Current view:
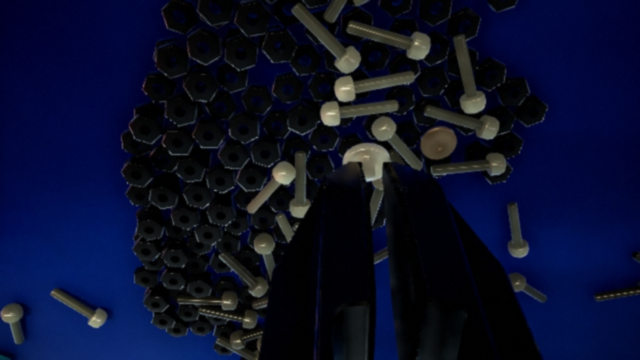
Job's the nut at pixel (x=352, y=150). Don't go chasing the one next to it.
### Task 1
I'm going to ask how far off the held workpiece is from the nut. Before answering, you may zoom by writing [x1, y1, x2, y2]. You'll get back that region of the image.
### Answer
[310, 80, 450, 220]
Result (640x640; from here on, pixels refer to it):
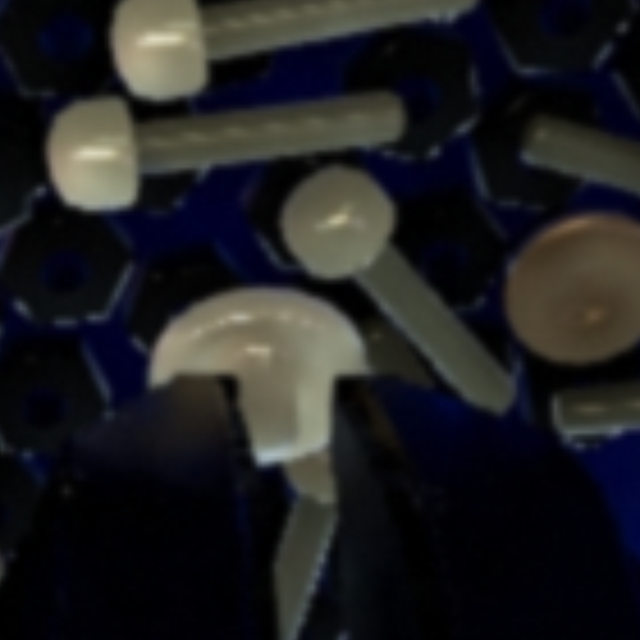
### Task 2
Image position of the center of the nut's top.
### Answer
[194, 321]
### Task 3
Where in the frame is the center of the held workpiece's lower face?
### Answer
[257, 368]
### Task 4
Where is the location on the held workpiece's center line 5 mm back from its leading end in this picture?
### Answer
[263, 433]
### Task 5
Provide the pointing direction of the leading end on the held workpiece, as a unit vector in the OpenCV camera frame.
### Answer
[0.01, -0.71, 0.70]
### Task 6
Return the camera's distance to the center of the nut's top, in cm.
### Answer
12.7 cm
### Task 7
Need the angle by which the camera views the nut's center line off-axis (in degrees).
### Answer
29
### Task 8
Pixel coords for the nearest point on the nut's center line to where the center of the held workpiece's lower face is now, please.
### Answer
[221, 449]
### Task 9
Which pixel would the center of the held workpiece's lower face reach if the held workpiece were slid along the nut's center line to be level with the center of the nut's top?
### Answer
[225, 245]
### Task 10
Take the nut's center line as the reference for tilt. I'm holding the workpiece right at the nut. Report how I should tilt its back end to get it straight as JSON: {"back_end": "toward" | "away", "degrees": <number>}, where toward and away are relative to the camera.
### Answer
{"back_end": "toward", "degrees": 13}
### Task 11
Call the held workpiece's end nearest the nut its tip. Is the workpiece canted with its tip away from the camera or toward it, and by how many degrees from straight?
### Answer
Tip toward the camera, 13°
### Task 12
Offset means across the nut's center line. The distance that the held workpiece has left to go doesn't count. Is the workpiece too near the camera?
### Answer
Yes
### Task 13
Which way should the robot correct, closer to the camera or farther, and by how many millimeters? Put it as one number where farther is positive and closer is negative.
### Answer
+5 mm
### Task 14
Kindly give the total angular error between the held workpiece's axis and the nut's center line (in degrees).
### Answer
14
